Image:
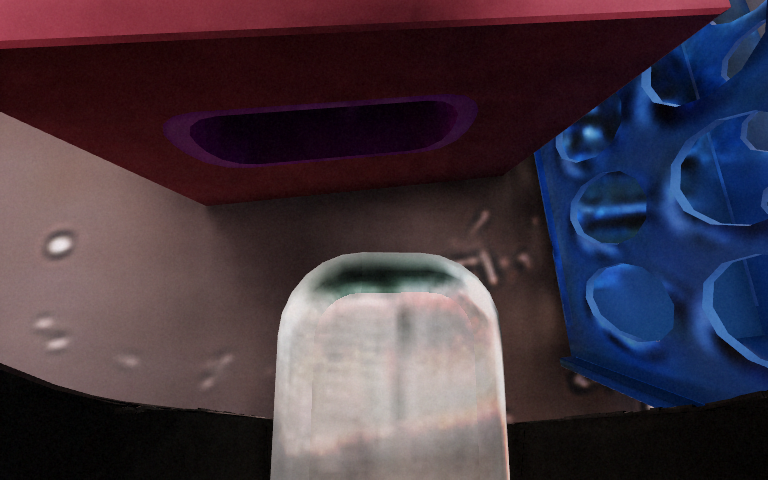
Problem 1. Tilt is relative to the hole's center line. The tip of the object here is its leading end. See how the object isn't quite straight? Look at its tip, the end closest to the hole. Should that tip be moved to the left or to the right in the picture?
Left
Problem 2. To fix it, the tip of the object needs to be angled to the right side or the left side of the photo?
It needs to be angled to the left side.
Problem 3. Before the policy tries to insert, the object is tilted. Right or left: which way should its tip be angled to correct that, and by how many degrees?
Left, 8 degrees
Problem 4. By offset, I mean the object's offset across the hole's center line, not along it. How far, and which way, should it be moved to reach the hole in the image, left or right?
11.7 mm left
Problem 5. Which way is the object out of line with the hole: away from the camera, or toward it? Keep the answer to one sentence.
It is out of line away from the camera.
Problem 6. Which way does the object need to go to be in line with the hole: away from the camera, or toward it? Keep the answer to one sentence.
It needs to go toward the camera.
